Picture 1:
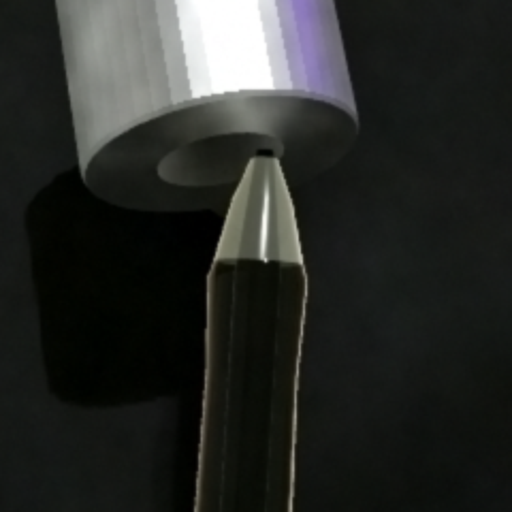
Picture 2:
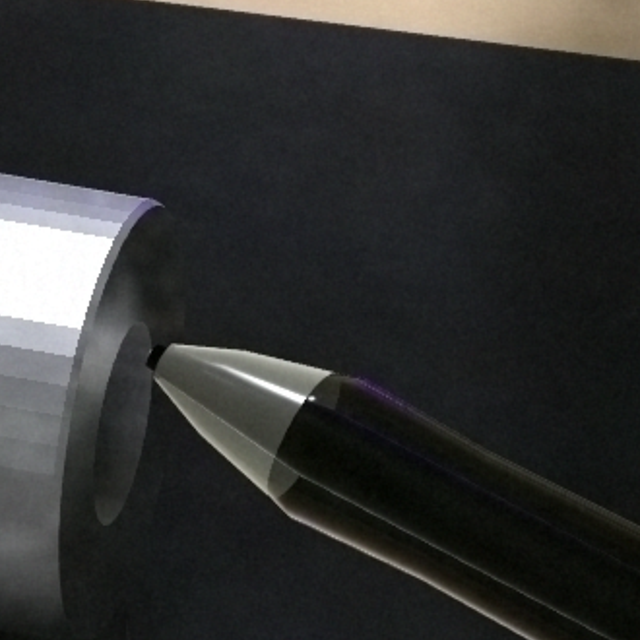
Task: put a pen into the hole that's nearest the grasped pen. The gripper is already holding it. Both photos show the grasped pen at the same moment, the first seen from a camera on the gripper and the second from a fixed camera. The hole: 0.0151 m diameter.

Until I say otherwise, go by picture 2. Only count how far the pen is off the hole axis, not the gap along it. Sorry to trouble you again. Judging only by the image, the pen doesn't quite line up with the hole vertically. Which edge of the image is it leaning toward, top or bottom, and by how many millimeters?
Top, 5.3 mm
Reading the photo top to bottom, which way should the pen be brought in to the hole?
Toward the bottom
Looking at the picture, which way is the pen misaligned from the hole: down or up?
Up
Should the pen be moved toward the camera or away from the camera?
toward the camera
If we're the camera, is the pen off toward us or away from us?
away from us
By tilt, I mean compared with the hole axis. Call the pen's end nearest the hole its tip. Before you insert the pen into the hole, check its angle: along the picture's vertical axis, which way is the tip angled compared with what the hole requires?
Up
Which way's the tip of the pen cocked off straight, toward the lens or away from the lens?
Away
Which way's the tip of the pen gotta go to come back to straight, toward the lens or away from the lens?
Toward
